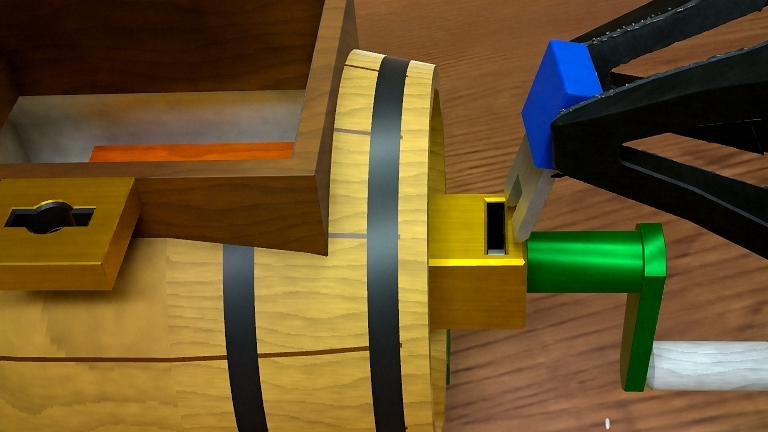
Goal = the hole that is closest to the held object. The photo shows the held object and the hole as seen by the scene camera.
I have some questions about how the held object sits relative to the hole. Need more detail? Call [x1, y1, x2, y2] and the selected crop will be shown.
[340, 10, 620, 290]
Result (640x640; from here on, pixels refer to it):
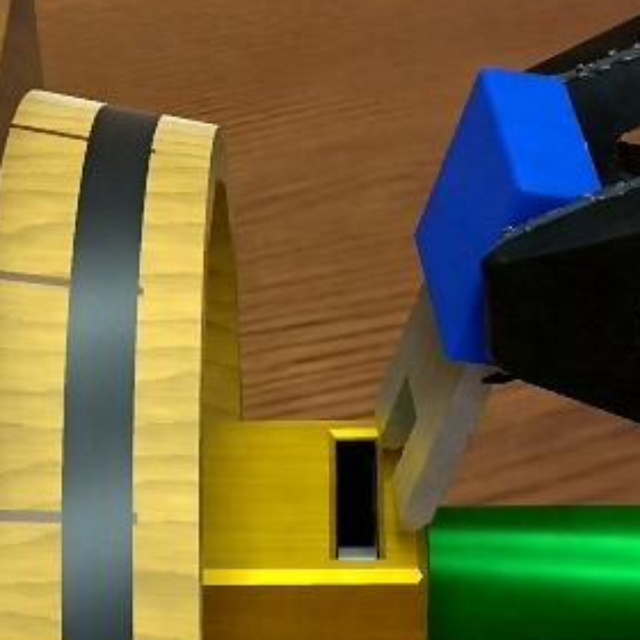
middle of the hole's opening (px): [356, 492]
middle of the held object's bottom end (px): [394, 477]
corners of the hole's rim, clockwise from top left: [332, 432], [377, 431], [381, 555], [333, 556]
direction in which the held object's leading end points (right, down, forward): [-0.22, 0.71, 0.67]
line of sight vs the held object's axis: 50°
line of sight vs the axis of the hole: 46°
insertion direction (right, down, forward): [0.08, 0.73, 0.68]
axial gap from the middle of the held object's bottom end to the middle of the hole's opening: 2 mm
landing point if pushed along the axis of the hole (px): [394, 492]
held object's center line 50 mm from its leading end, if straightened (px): [398, 124]
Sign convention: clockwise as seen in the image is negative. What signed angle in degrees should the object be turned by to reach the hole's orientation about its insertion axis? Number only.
-7
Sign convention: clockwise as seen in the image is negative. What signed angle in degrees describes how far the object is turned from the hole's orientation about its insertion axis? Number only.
7
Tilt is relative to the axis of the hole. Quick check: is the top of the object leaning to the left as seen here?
No.
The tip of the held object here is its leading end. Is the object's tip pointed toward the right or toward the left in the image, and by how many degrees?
Toward the left, 17°
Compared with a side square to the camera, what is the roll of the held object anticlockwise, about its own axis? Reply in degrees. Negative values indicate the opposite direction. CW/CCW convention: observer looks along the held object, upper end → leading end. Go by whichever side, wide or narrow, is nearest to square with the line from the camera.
24
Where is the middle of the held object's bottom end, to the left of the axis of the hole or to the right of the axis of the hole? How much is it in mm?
right, 4 mm
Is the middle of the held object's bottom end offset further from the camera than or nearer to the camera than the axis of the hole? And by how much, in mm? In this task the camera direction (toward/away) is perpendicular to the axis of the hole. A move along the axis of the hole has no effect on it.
0 mm
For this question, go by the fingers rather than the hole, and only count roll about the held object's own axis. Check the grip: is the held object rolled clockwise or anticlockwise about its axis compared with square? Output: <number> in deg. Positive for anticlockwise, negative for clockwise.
10
